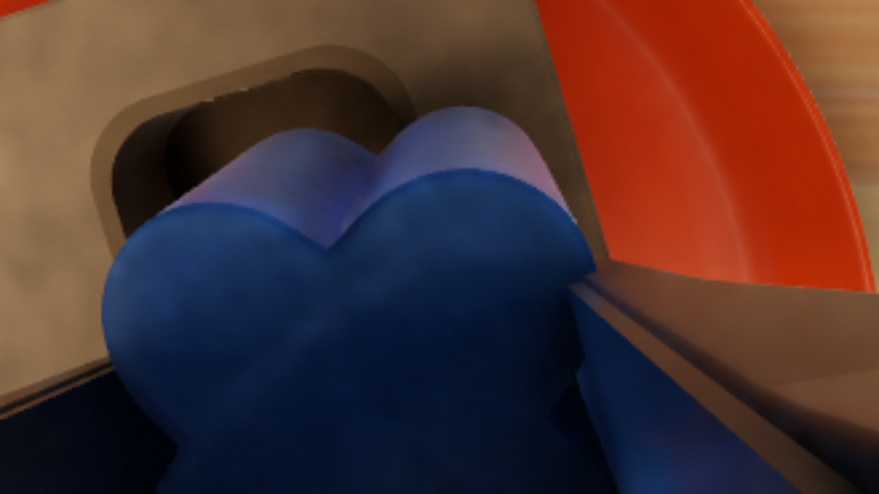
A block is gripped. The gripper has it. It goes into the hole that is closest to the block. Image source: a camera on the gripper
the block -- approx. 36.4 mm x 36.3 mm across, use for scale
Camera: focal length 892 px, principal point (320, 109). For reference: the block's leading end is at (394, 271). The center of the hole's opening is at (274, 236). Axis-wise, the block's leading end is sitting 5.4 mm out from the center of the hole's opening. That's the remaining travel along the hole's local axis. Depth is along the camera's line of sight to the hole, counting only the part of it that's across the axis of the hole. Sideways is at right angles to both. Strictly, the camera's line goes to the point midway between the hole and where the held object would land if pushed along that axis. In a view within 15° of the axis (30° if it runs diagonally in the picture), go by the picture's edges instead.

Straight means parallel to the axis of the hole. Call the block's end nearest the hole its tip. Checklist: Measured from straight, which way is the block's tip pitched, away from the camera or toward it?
The tip is pitched 2° toward the camera.

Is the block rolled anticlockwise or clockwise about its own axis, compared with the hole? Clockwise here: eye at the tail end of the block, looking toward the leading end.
clockwise

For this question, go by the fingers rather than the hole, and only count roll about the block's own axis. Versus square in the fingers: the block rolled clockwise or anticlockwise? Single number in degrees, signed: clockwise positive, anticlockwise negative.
6

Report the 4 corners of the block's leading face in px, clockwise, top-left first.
(218, 137), (535, 95), (575, 409), (266, 432)

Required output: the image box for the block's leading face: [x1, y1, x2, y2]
[218, 95, 575, 432]

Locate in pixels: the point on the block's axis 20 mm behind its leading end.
(379, 334)

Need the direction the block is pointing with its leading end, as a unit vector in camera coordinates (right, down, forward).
[0.15, -0.11, 0.98]

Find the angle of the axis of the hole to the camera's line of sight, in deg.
17

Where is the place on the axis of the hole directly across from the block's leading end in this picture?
(265, 247)

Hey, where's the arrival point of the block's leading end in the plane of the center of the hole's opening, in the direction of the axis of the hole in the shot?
(397, 260)
